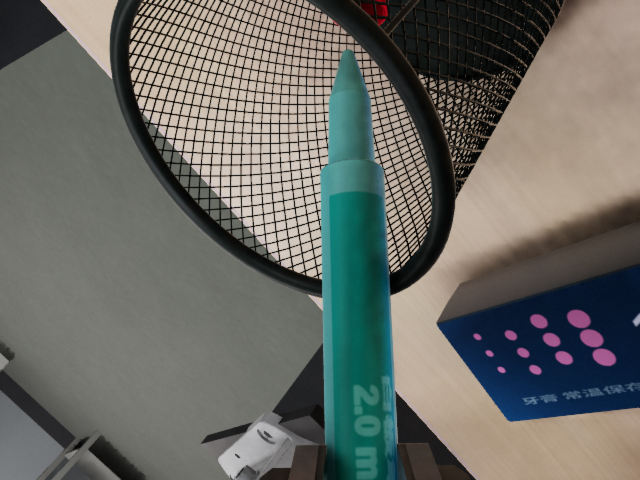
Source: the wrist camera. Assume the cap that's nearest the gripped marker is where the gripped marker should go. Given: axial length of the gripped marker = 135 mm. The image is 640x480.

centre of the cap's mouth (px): (358, 13)
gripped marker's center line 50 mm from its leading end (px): (353, 227)
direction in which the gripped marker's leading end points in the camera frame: [-0.02, -0.95, 0.32]
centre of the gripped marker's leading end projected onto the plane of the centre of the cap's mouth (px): (349, 13)
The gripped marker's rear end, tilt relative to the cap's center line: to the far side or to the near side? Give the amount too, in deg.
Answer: far side, 1 degree
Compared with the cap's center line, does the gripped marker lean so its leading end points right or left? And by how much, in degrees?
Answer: left, 4 degrees
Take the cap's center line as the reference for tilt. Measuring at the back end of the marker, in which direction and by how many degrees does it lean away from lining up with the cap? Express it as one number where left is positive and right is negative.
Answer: -4°
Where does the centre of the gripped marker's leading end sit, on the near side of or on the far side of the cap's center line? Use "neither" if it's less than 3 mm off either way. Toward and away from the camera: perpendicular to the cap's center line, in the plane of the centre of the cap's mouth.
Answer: neither
